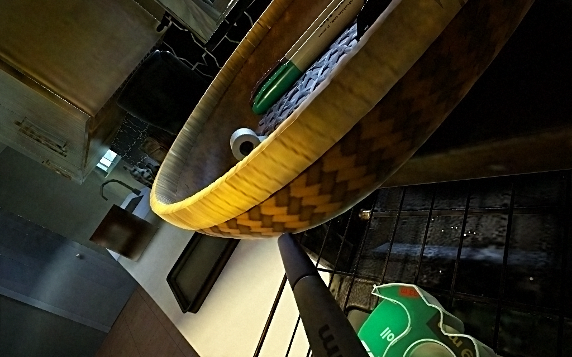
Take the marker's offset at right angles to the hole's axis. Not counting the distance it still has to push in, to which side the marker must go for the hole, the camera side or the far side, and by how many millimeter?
To the camera side, 4.0 mm.
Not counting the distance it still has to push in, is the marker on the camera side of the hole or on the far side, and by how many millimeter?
On the far side, 4.0 mm.
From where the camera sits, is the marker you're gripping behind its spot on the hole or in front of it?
Behind
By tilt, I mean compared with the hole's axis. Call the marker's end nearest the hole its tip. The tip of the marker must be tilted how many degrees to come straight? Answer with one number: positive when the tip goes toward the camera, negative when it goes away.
-2.0°
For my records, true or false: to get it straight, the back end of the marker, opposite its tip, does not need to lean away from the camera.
True
